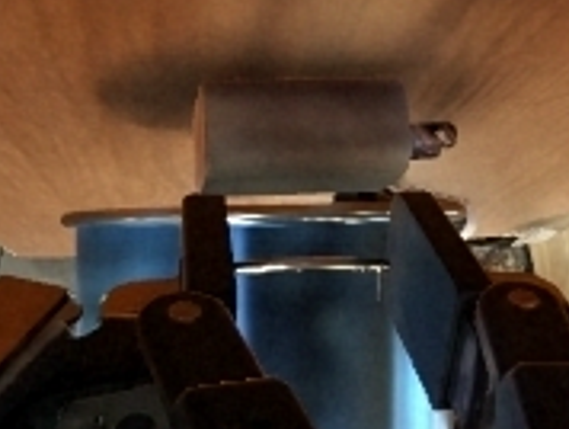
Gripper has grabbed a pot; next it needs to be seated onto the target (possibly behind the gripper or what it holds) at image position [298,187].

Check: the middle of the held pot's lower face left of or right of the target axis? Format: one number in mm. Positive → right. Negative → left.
-8.7

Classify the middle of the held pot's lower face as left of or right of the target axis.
left

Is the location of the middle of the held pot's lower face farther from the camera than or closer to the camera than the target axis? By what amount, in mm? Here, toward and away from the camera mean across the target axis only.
Unclear from this view: somewhere between 16.0 mm closer and 4.0 mm farther. I'd look again from closer, or from another side.

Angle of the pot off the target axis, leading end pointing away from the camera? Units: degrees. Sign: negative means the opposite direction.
-6

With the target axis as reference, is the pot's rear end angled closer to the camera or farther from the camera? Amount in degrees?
farther, 6 degrees

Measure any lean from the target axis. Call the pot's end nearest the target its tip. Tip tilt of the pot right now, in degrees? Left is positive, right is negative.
-2°

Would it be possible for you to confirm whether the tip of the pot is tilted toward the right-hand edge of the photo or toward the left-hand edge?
It is tilted toward the right-hand edge.

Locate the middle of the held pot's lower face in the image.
(263, 212)

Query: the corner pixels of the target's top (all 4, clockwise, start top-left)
(203, 179), (411, 172), (378, 193), (194, 200)

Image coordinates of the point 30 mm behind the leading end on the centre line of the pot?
(264, 337)

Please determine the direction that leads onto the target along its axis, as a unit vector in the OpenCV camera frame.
[-0.02, -0.96, 0.29]

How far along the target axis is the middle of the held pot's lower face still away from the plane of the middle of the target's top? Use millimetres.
5.3 mm

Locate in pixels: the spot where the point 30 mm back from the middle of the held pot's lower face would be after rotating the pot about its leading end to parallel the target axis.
(268, 337)

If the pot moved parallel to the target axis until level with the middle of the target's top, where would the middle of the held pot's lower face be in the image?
(262, 190)
